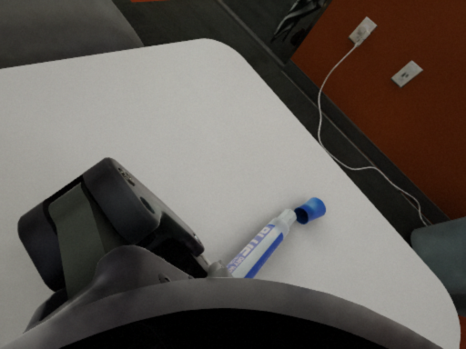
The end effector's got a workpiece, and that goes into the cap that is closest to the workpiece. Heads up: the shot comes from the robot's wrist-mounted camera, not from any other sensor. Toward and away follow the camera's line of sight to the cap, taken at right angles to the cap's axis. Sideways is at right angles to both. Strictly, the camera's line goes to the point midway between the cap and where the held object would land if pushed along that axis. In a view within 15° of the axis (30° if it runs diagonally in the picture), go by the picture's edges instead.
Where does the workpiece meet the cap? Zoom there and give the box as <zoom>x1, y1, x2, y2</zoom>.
<zoom>230, 160, 330, 260</zoom>
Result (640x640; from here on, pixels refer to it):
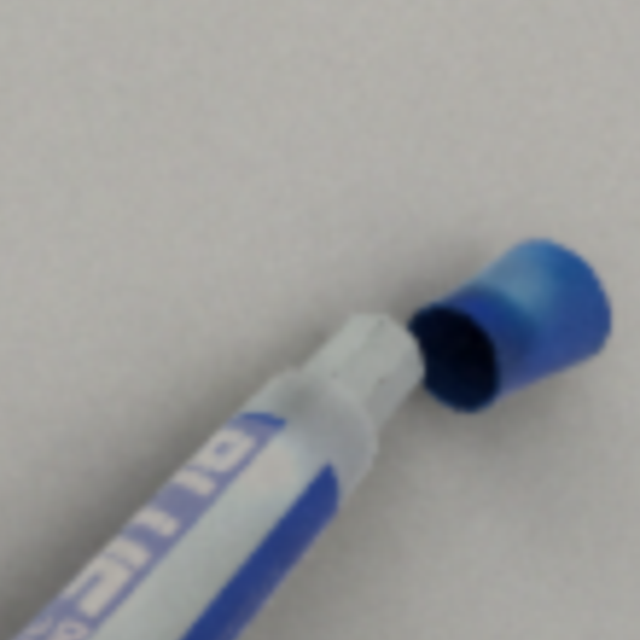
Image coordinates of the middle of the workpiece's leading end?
x=379, y=355
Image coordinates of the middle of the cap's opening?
x=452, y=358
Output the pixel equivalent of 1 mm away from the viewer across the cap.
5.3
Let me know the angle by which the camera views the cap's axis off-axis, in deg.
44.6
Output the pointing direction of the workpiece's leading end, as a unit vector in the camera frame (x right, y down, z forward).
[0.59, -0.35, 0.73]
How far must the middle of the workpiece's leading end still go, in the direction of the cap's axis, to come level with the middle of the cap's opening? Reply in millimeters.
7.6 mm
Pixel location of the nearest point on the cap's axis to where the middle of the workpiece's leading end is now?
x=417, y=377
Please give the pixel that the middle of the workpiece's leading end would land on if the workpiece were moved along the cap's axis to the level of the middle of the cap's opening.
x=415, y=336
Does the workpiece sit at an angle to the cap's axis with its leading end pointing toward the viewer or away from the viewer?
away
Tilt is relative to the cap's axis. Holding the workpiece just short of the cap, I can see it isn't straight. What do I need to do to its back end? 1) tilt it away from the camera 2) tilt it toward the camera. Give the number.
1
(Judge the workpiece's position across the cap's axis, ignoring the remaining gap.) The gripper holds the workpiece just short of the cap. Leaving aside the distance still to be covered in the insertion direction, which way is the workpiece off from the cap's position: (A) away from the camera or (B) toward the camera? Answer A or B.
A
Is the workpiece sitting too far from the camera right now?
Yes
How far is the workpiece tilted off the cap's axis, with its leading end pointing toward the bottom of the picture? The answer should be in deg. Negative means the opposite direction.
-12.4
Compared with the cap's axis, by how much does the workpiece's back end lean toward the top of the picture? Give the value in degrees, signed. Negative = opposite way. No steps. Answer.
-12.4
